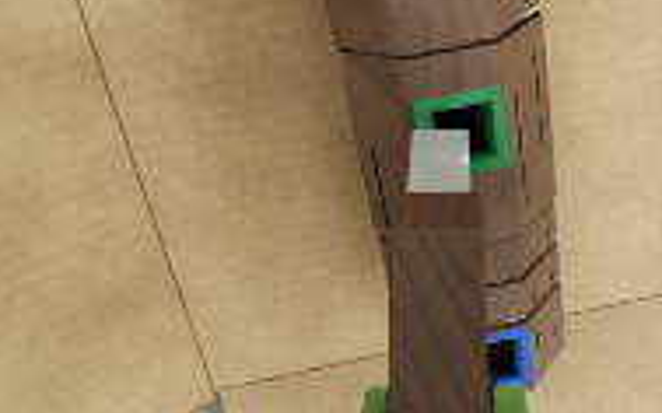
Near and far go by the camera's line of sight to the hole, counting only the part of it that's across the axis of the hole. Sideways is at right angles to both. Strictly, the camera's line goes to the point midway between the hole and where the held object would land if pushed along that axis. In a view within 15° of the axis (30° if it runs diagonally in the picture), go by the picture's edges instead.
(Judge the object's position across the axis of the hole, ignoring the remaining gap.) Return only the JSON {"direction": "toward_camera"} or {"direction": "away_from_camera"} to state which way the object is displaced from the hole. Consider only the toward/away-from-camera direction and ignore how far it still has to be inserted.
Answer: {"direction": "toward_camera"}

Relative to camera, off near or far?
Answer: Near

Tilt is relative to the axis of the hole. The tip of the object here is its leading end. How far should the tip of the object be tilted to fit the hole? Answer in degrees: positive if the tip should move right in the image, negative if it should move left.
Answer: -10°

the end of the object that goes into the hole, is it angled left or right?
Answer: right

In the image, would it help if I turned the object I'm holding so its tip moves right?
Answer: No

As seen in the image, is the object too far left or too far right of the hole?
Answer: Too far left
